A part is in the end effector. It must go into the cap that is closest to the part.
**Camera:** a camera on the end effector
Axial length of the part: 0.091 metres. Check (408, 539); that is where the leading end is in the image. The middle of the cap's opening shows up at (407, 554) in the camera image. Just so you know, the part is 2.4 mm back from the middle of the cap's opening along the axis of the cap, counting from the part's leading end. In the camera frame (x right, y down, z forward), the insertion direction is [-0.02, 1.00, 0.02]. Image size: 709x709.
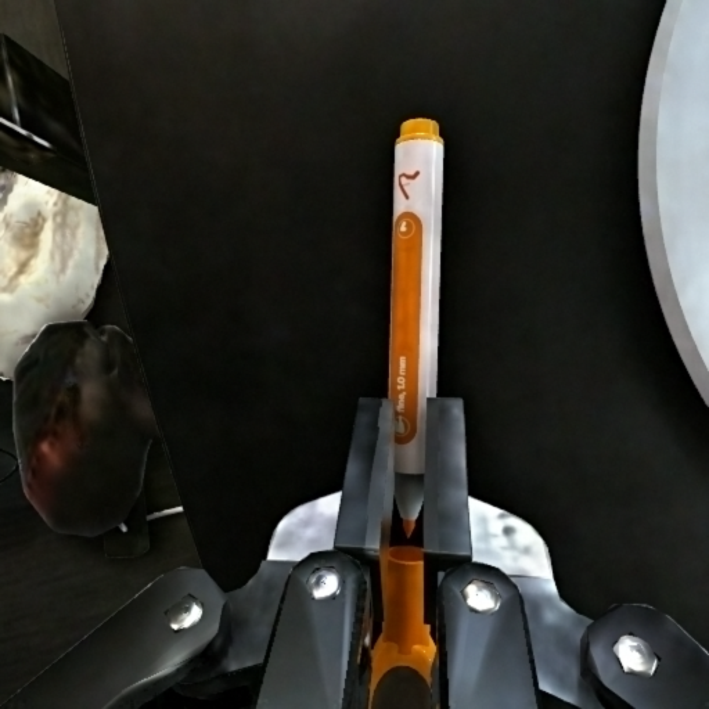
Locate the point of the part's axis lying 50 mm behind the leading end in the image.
(414, 314)

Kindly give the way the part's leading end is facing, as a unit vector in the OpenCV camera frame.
[-0.02, 1.00, 0.04]

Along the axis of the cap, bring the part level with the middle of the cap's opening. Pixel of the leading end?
(408, 550)

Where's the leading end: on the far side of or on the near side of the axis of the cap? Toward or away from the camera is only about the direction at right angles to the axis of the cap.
Far side

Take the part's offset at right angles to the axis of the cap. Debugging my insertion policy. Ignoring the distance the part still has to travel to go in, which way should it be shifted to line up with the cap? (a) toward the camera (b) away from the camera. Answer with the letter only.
a

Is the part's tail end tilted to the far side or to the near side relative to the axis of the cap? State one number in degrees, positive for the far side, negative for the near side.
-1
